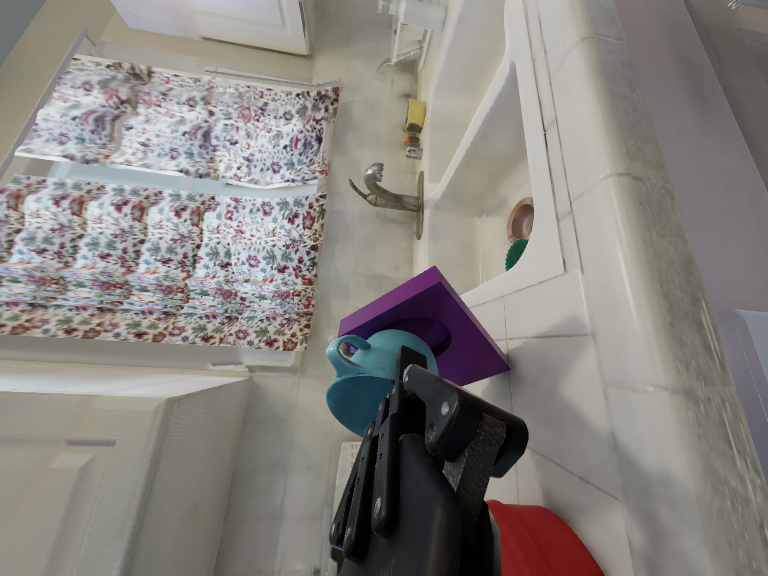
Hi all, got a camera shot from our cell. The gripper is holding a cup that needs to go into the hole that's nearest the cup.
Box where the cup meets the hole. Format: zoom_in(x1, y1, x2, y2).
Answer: zoom_in(320, 260, 490, 430)
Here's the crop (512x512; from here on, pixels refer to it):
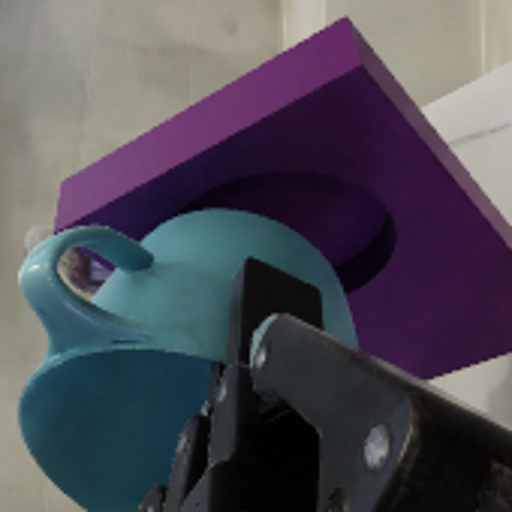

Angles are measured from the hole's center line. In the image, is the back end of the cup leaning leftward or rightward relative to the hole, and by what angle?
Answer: Leftward, 14°

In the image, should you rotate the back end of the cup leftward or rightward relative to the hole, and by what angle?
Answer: Rightward, 14°

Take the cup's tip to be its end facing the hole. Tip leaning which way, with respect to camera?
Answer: Away from the camera.

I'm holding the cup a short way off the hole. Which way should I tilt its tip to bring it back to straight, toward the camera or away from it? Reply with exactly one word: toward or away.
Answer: toward
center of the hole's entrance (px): (279, 249)
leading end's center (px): (239, 279)
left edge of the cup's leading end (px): (146, 270)
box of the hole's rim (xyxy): [163, 171, 396, 311]
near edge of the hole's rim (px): (273, 171)
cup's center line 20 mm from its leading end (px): (227, 328)
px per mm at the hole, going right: 2.9
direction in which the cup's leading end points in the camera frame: [0.24, -0.54, 0.81]
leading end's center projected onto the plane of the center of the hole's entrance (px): (237, 250)
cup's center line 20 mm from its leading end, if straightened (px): (243, 334)
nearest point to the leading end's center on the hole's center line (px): (282, 277)
